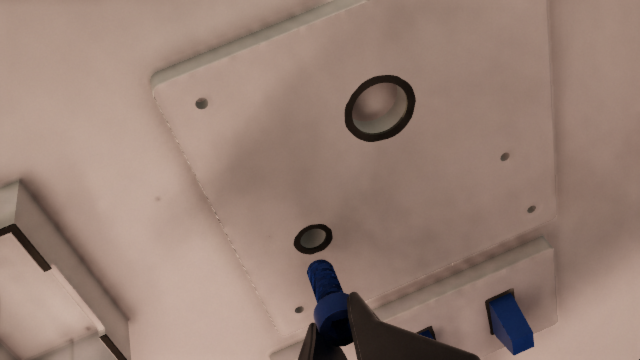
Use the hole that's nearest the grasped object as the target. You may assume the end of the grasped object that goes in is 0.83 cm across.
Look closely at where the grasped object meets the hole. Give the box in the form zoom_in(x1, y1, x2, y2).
zoom_in(270, 180, 440, 350)
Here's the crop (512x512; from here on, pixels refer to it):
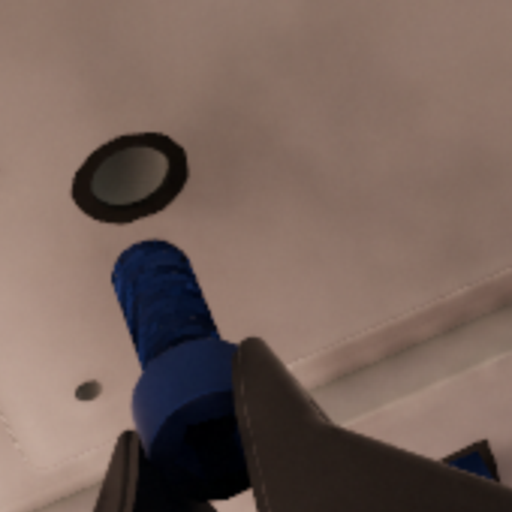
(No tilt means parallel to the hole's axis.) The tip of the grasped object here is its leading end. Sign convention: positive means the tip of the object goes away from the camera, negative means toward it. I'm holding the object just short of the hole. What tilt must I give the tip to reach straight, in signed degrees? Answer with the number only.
-10
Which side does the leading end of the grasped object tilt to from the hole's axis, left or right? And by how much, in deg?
Right, 1°
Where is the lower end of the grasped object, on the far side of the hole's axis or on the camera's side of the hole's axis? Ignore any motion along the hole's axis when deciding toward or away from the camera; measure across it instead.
Far side
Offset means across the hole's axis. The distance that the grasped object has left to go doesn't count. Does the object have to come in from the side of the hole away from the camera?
Yes
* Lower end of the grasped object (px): (150, 272)
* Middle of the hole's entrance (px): (131, 178)
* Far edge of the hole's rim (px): (142, 205)
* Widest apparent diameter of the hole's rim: 82 px
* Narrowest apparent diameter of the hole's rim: 59 px
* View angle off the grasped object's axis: 37°
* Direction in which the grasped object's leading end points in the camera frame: [-0.22, -0.44, 0.87]
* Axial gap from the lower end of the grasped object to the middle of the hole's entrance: 12.0 mm
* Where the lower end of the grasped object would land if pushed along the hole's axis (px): (118, 197)
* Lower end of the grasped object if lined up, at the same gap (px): (163, 253)
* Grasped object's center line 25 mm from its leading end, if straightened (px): (228, 453)
